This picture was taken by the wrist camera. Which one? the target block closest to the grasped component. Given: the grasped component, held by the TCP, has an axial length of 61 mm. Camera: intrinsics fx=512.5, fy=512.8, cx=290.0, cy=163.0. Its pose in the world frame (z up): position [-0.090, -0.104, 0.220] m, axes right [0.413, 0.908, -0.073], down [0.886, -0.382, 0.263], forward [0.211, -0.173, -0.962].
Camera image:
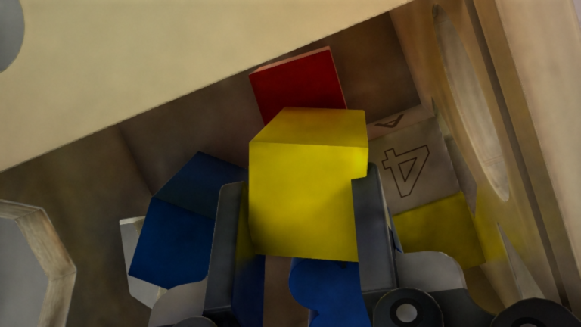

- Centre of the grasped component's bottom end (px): (322, 150)
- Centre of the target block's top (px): (312, 142)
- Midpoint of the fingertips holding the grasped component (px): (305, 197)
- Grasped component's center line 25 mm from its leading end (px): (316, 170)
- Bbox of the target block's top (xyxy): [248, 50, 367, 223]
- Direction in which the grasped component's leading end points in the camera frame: [0.13, -0.26, 0.96]
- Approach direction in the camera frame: [0.07, -0.26, 0.96]
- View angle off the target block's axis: 13 degrees

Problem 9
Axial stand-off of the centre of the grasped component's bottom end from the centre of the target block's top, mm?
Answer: Hard to tell when looking along the axis: probably 0 to 16 mm. A side view would settle it.
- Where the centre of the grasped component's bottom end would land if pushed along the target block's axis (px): (322, 150)
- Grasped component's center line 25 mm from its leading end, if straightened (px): (321, 170)

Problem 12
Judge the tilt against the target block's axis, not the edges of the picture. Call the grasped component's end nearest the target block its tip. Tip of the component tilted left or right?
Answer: Right

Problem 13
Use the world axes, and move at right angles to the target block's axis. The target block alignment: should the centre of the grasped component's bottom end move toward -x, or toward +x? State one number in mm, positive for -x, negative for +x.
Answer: 4.0

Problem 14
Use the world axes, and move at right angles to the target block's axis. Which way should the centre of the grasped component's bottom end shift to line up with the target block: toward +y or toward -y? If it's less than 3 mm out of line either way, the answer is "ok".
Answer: ok

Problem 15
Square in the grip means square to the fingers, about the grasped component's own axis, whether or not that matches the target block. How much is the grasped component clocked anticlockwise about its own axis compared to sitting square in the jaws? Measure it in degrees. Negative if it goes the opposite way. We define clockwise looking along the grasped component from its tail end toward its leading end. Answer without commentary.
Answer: -14

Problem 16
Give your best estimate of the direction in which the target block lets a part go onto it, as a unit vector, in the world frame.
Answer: [0.00, 0.00, -1.00]

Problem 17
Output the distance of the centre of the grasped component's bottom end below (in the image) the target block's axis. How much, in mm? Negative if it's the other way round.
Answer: 2.8

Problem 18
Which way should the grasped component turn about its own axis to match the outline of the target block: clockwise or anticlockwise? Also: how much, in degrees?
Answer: 19 degrees anticlockwise

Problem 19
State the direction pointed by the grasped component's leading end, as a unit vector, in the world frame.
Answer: [0.02, 0.05, -1.00]
